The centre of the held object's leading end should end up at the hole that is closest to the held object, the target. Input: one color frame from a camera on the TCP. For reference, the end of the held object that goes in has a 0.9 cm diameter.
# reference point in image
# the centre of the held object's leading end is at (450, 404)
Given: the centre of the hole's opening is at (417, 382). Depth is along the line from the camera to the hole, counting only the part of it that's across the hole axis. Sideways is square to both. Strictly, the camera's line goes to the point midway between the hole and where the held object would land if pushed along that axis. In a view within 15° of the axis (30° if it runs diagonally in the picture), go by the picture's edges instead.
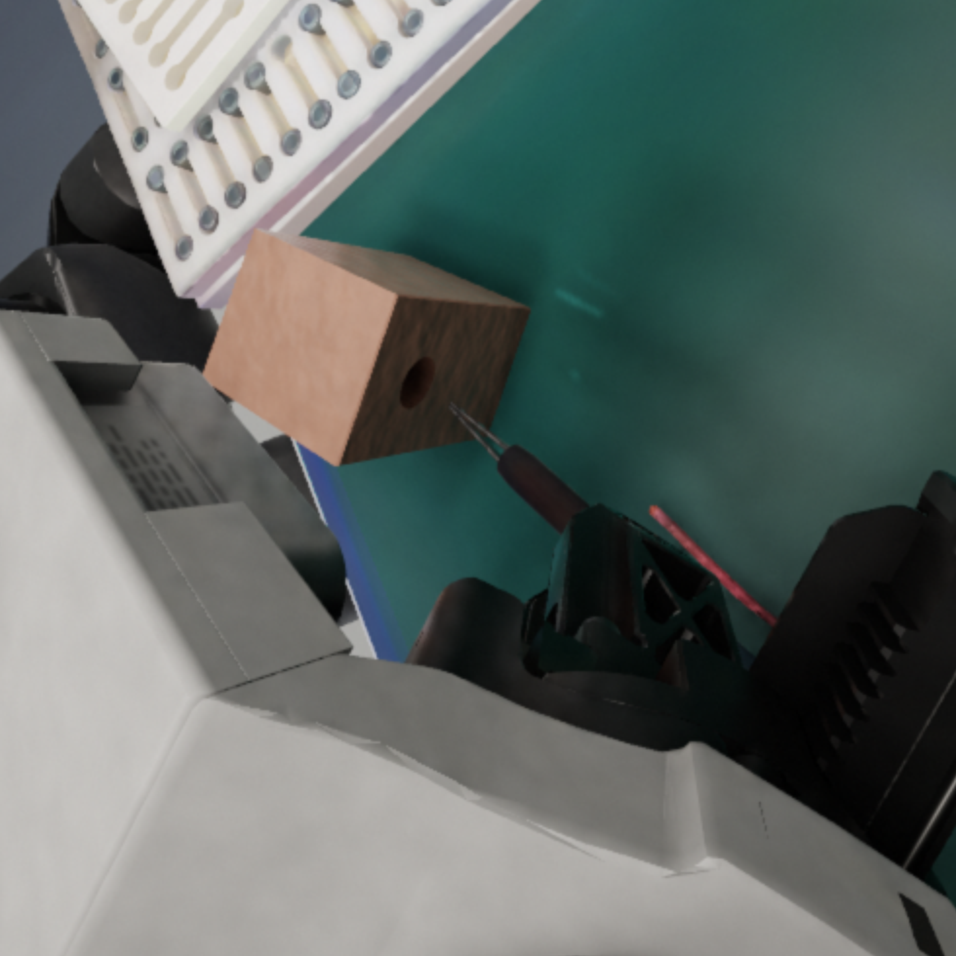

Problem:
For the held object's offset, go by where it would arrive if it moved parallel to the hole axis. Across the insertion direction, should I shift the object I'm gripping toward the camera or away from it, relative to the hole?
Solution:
I should shift it toward the camera.
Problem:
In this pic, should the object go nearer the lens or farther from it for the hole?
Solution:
Nearer
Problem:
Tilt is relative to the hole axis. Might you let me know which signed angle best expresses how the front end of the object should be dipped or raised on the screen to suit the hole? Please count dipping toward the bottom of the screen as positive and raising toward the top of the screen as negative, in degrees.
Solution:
+11°
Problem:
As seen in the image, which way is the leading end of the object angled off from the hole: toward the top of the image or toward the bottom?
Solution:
top
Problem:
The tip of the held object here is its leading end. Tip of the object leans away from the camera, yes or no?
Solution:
Yes
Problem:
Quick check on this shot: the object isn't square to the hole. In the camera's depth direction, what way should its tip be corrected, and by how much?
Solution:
Toward the camera, 11°
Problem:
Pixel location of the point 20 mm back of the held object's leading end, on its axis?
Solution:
(501, 451)
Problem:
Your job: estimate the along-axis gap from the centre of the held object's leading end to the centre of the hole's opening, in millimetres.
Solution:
10 mm
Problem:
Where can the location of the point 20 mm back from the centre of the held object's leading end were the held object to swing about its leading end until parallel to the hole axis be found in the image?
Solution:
(516, 440)
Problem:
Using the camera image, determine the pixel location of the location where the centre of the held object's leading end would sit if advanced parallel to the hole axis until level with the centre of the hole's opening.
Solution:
(419, 387)
